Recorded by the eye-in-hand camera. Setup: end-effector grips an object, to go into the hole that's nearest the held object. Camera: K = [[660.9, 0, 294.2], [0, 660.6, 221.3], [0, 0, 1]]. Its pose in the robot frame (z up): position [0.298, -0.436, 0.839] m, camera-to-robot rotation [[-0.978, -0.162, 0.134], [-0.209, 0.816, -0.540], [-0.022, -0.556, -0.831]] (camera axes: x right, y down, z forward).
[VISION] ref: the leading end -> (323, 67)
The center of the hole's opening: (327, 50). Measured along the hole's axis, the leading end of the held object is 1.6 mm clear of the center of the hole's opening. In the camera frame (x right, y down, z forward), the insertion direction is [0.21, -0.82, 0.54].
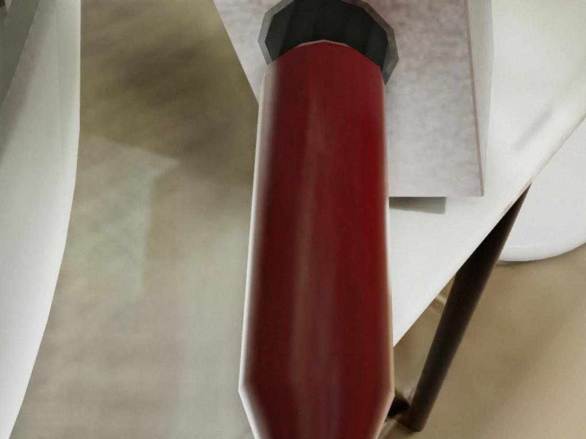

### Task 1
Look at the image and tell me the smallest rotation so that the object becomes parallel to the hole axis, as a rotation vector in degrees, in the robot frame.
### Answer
[8, 0, -10]

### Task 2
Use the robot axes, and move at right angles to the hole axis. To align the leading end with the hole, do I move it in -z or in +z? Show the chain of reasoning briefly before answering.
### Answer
Move right ≈ -0.1 mm, along [-0.98, 0.00, -0.18]
Move away from the camera ≈ -2.6 mm, along [0.18, 0.00, -0.98]
z: -0.1 × -0.18 + -2.6 × -0.98 = 2.6 mm
Answer: +z

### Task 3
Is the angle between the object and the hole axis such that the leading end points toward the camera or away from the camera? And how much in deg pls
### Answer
Toward, 6°

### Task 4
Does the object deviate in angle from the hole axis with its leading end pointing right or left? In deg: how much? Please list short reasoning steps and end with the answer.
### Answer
Leading end at (323, 67)
50 mm back along its center line: (317, 356)
If it were straight, that would be at (251, 333)
The difference has a component of 71.3 px right
At about 7.47 px/mm, that's 71.3 / 7.47 = 9.5 mm
Its tail end leans asin(9.5 / 50) = 11° that way, so its leading end points left
Answer: Left, 11°

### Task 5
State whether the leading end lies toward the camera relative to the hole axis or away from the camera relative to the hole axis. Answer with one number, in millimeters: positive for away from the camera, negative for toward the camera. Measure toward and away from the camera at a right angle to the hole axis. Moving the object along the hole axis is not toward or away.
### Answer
+2.6

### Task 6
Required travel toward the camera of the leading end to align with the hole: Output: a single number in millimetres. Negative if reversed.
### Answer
+2.6

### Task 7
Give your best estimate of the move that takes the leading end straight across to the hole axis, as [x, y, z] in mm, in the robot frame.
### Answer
[-0.4, 0.0, 2.6]

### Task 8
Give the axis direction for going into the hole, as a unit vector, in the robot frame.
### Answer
[0.00, -1.00, 0.00]
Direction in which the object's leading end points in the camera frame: [0.04, -0.90, 0.44]
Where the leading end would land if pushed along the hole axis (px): (324, 61)
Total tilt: 12°
